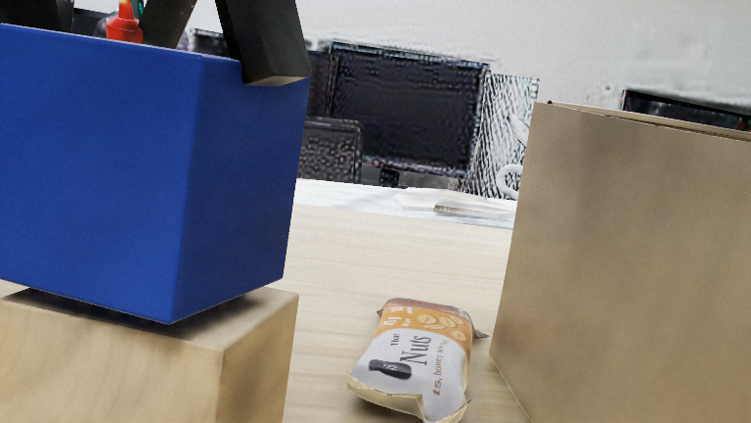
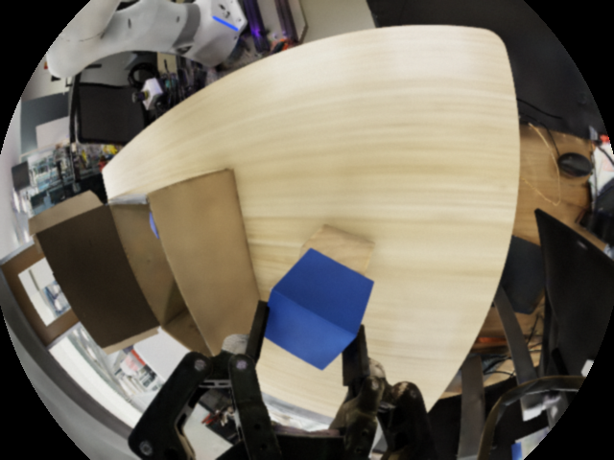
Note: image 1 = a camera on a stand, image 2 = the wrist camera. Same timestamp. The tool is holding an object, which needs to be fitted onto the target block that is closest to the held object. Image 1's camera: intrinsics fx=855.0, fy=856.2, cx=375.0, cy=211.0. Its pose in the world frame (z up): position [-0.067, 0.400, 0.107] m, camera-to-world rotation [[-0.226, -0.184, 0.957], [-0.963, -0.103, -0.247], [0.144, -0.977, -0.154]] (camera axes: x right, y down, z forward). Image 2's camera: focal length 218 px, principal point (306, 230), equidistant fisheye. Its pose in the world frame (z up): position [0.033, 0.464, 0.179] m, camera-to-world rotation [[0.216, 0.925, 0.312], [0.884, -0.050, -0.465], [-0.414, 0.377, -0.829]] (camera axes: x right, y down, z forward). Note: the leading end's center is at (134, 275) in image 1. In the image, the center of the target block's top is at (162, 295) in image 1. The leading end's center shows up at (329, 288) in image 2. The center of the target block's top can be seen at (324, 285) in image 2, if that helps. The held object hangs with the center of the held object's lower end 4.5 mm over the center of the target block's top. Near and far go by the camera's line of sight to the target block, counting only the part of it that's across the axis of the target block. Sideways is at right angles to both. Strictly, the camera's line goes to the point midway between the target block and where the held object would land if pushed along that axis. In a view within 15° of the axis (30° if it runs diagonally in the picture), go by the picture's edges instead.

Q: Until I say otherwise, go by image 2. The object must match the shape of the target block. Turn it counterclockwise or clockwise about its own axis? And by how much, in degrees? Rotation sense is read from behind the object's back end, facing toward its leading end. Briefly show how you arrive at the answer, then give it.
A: Across its leading end, its midline runs from (300, 271) to (359, 303)
Matched to the target block, that would run from (299, 274) to (360, 301)
So it's rolled about 7° clockwise
Answer: 7 degrees counterclockwise
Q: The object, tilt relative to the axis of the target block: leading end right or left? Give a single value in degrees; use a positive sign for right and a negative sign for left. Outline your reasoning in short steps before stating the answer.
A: Leading end at (329, 288)
50 mm back along its center line: (300, 335)
If it were straight, that would be at (301, 336)
The difference has a component of 0.5 px left
At about 1.68 px/mm, that's 0.5 / 1.68 = 0.3 mm
Its back end leans asin(0.3 / 50) = 0° that way
Answer: 0
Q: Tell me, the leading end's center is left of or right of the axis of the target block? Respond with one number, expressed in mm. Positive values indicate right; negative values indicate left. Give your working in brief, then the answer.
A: Leading end at (329, 288), target block at (324, 285)
Gap along the axis ≈ 4.5 mm
Pushed straight on, it lands at (331, 284)
Its miss has a component of 6.1 px right
Scale that way ≈ 1.28 px/mm
Offset = 6.1 / 1.28 = 4.8 mm
Answer: +4.8
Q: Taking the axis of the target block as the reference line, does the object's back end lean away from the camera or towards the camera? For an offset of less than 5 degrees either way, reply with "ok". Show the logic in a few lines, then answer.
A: If it were straight, the object would be seen about 42° from end-on
It's seen about 43° from end-on
Its back end leans 43 - 42 = 1° away from the camera, so its leading end points towards the camera
Answer: ok
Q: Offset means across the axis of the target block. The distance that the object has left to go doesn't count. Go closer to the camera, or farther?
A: Farther.
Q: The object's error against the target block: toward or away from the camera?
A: Toward
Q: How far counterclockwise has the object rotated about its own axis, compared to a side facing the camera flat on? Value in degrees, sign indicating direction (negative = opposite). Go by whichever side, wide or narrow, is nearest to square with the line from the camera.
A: +1
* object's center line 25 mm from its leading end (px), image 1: (146, 165)
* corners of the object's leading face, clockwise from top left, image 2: (310, 246), (375, 281), (345, 322), (292, 292)
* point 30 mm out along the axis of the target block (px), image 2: (308, 310)
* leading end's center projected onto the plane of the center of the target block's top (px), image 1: (132, 294)
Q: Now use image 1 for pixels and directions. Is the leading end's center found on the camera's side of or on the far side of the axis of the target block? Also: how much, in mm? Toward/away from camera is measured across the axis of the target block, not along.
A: 1.2 mm to the camera's side
